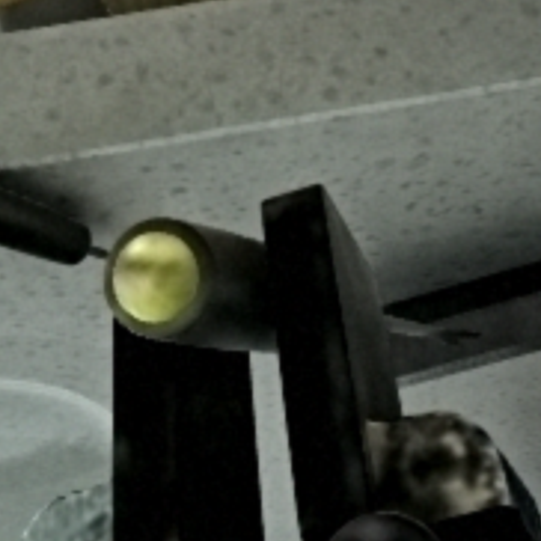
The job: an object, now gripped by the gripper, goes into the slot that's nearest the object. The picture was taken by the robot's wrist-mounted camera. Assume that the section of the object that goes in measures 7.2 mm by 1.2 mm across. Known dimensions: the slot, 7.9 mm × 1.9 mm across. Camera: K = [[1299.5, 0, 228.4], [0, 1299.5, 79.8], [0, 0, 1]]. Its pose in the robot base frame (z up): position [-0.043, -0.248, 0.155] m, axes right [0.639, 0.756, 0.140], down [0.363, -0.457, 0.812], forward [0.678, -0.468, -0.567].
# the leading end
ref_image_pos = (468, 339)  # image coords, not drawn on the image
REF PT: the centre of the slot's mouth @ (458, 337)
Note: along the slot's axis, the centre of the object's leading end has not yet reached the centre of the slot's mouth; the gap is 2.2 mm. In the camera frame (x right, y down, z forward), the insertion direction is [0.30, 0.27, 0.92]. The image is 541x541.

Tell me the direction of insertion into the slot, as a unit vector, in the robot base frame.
[0.91, -0.33, -0.26]
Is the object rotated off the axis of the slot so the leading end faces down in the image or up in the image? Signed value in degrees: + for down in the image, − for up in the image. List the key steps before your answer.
Leading end at (468, 339)
50 mm back along its center line: (439, 333)
If it were straight, that would be at (439, 320)
The difference has a component of 13.3 px down in the image
At about 4.66 px/mm, that's 13.3 / 4.66 = 2.9 mm
Its tail end leans asin(2.9 / 50) = 3° that way, so its leading end points up in the image
Answer: -3
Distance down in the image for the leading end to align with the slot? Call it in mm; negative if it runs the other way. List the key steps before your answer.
Leading end at (468, 339), slot at (458, 337)
Gap along the axis ≈ 2.2 mm
Pushed straight in, it lands at (469, 340)
Its miss has a component of 2.9 px down in the image
Scale that way ≈ 3.98 px/mm
Offset = 2.9 / 3.98 = 0.7 mm
Answer: -0.7
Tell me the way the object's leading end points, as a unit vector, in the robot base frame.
[0.90, -0.31, -0.32]
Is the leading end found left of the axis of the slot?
no
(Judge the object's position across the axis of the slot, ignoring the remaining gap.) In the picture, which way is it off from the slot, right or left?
right
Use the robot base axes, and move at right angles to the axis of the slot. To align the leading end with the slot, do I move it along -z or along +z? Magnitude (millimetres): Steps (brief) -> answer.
Move right ≈ -2.7 mm, along [0.39, 0.89, 0.23]
Move down in the image ≈ -0.7 mm, along [0.16, -0.31, 0.94]
z: -2.7 × 0.23 + -0.7 × 0.94 = -1.3 mm
Answer: 1.3 mm -z
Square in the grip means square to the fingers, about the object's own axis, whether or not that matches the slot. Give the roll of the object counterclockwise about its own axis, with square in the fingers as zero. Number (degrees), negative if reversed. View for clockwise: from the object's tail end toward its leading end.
6
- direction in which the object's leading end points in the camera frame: [0.30, 0.21, 0.93]
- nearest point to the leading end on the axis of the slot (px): (457, 336)
